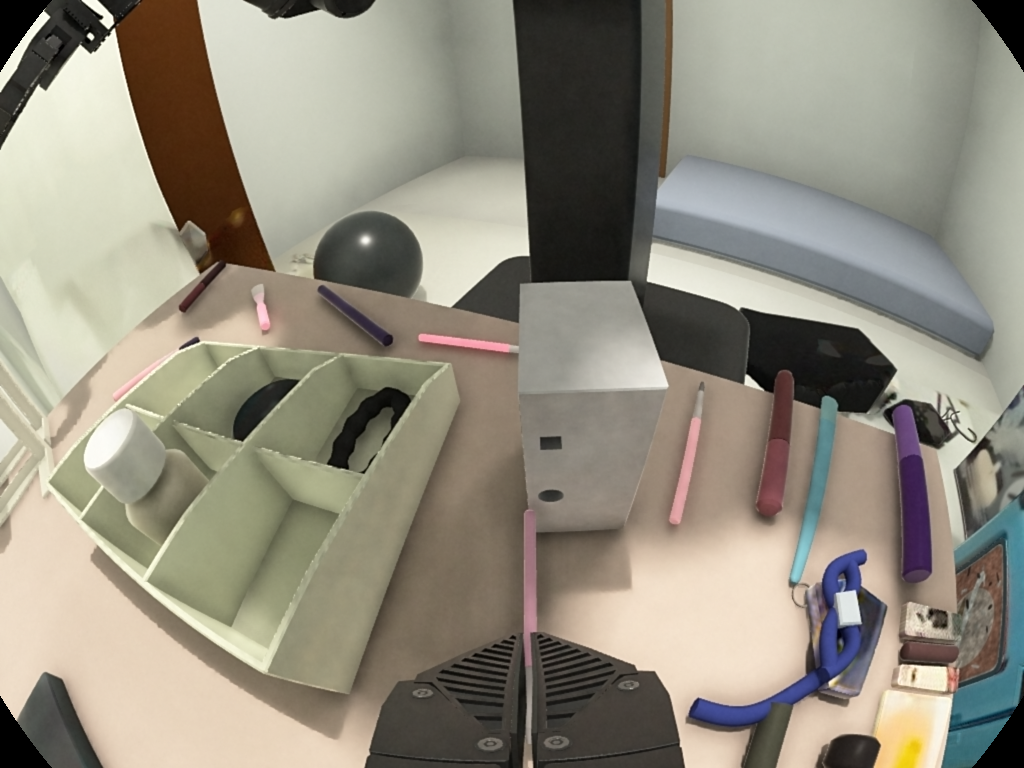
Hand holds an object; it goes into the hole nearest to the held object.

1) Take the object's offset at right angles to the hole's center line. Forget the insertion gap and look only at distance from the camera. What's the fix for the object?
Move it toward the camera.
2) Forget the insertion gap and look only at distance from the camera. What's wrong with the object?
Too far from the camera.
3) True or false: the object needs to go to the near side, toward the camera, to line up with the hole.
True
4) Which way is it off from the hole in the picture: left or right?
Left
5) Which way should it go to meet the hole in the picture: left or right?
Right
